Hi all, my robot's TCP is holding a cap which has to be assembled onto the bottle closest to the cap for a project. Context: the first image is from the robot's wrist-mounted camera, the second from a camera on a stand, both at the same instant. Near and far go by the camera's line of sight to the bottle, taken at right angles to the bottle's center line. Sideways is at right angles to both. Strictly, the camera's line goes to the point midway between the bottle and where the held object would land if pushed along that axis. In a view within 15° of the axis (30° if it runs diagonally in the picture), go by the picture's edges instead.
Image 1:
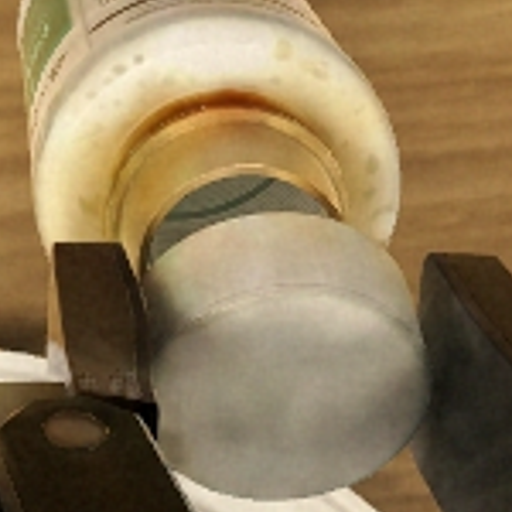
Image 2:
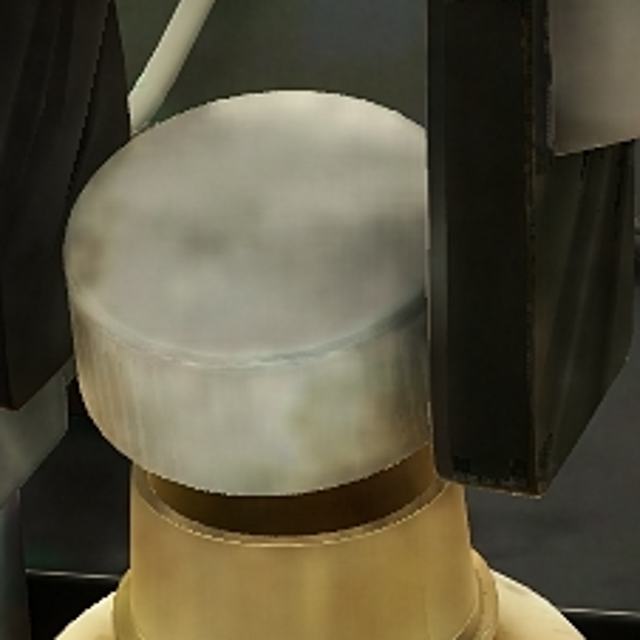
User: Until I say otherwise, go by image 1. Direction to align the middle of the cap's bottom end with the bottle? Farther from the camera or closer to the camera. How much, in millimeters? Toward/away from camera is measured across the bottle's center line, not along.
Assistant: closer, 1.8 mm
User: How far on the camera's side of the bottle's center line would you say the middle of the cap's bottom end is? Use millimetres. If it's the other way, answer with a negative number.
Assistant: -1.8
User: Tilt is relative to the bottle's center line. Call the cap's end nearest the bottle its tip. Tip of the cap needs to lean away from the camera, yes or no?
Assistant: Yes
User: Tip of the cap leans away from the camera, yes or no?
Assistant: No
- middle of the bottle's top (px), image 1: (245, 266)
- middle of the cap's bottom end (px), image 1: (265, 321)
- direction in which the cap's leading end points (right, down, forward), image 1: [0.00, -0.50, 0.87]
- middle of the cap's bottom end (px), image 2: (285, 350)
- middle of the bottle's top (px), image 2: (294, 457)
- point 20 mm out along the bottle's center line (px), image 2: (275, 194)
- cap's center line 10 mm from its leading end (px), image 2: (266, 239)
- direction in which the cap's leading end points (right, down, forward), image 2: [0.18, 0.76, 0.62]
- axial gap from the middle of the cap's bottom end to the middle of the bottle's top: 9.2 mm
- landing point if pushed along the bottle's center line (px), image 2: (293, 470)
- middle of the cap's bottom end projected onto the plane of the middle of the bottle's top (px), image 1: (250, 281)
